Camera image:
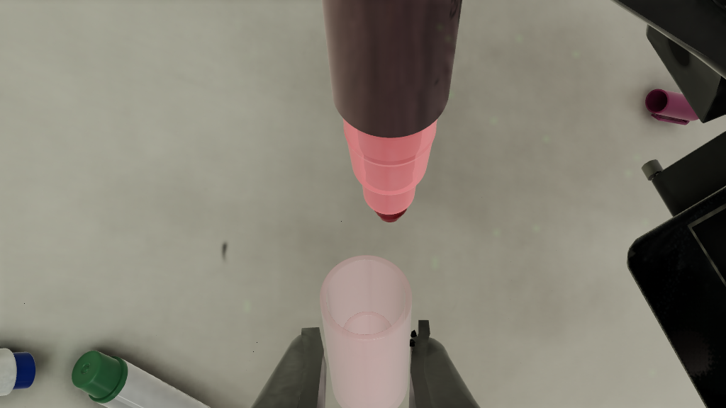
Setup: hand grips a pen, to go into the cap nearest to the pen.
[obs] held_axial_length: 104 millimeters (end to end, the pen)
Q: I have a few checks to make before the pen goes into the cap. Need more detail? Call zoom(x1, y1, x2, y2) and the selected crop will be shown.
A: zoom(210, 28, 590, 408)
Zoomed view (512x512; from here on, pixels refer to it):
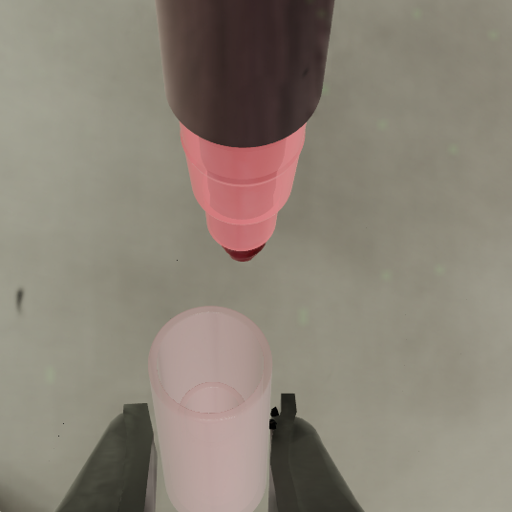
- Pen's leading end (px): [244, 253]
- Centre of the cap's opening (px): [210, 361]
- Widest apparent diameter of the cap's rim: 107 px
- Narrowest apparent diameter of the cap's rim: 99 px
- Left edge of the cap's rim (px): [156, 362]
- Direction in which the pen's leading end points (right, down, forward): [0.02, 0.47, 0.88]
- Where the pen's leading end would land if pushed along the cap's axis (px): [243, 317]
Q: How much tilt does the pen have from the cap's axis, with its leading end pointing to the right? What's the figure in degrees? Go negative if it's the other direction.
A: 0
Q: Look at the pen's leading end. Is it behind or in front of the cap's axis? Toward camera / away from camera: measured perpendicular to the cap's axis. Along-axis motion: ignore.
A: Behind
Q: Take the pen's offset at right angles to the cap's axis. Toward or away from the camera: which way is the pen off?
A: Away from the camera
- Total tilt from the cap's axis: 0 deg
